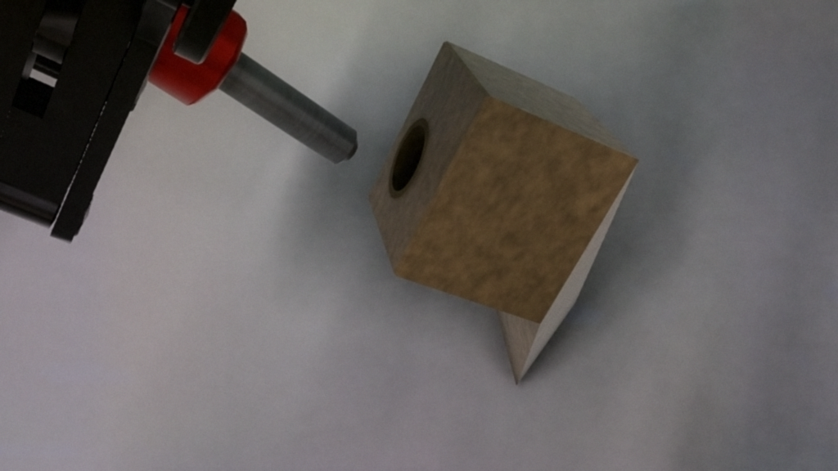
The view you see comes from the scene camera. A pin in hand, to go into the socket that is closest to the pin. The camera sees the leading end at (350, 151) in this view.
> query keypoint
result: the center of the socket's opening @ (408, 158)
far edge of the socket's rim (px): (397, 154)
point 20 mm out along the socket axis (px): (300, 116)
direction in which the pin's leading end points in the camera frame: [0.72, 0.46, 0.51]
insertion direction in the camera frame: [0.88, 0.31, 0.36]
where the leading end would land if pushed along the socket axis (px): (396, 168)

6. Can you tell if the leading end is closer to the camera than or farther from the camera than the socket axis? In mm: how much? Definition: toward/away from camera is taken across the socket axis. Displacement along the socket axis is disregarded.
farther, 4.1 mm

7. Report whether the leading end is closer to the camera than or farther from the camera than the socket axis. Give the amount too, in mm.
farther, 4.1 mm

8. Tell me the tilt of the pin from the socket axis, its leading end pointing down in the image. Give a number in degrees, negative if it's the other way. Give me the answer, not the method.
12

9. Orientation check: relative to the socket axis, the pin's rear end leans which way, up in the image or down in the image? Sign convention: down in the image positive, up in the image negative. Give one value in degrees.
-12

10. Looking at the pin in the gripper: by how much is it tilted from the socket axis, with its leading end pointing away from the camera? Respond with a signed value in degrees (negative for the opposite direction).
10

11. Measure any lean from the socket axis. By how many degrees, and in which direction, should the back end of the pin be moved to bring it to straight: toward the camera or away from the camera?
10°, away from the camera
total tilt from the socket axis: 15°
